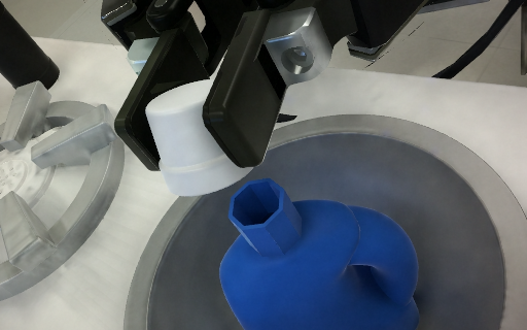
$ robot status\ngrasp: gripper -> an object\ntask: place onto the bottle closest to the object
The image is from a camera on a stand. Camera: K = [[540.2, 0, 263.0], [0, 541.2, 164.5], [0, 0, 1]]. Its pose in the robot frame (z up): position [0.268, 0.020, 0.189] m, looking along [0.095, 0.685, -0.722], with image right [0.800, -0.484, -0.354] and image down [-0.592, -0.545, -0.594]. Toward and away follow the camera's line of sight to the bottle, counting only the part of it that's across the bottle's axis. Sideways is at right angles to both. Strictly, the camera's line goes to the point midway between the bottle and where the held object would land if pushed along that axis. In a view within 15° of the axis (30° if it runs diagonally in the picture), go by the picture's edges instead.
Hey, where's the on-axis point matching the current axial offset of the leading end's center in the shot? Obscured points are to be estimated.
[217, 145]

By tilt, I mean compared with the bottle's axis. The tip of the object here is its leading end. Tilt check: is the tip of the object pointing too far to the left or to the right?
left

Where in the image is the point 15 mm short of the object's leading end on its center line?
[194, 122]

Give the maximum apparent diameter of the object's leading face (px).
94

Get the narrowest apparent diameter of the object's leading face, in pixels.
36

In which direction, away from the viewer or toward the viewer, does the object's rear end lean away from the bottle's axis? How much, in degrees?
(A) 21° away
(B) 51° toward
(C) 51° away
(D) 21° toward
A

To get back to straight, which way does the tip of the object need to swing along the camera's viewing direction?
Away from the camera

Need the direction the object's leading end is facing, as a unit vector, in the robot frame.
[-0.26, -0.33, -0.91]

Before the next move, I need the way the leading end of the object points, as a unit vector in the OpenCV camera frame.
[0.28, 0.87, 0.41]

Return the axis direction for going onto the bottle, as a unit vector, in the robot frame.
[0.00, 0.00, -1.00]

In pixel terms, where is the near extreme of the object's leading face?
[227, 187]

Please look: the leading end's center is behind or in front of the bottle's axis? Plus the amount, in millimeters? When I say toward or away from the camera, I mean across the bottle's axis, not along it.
8 mm in front

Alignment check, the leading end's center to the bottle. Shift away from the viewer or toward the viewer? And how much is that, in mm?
8 mm away

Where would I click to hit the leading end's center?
[212, 172]

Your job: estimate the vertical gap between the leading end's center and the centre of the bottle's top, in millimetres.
30

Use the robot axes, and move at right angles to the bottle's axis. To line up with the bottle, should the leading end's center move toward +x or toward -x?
+x

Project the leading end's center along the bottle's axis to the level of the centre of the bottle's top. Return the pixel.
[252, 228]

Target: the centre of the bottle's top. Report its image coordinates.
[255, 203]

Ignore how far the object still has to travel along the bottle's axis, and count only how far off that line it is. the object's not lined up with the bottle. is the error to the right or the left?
to the left

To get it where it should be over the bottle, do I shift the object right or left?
right

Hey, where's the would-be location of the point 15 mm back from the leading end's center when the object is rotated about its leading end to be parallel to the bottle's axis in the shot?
[187, 137]

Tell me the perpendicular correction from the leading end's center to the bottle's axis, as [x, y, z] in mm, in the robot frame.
[5.7, 7.4, 0.0]
